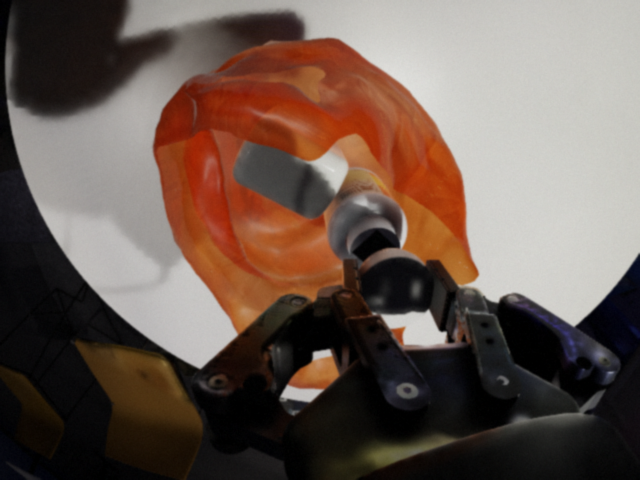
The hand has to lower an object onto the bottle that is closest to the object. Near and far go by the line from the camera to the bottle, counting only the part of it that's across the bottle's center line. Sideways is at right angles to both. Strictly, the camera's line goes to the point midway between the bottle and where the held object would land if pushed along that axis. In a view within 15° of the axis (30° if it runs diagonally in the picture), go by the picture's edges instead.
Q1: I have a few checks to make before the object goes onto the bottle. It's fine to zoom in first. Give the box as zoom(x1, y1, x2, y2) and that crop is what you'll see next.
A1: zoom(320, 190, 470, 340)
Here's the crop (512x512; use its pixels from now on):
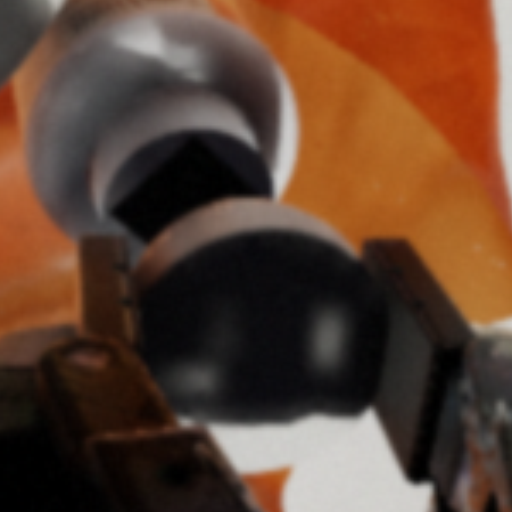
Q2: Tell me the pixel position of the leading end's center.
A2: (240, 309)
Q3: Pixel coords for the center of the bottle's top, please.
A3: (189, 208)
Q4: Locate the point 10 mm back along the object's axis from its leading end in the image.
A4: (251, 337)
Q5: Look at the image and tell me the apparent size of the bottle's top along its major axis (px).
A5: 177
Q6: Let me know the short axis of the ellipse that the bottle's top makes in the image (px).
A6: 148
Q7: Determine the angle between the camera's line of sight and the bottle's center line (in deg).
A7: 32.9
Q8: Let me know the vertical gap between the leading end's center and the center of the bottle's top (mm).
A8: 32
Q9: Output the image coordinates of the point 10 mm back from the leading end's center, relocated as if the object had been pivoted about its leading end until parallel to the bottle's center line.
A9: (256, 348)
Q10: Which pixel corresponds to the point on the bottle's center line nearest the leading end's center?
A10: (231, 313)
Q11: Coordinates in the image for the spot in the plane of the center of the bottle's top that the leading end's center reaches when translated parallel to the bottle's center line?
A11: (198, 204)
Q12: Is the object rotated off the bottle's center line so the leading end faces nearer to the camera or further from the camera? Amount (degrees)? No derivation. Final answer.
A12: 12.3° further
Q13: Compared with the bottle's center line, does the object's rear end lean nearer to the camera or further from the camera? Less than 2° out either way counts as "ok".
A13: Nearer
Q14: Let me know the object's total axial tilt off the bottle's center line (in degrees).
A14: 12.3
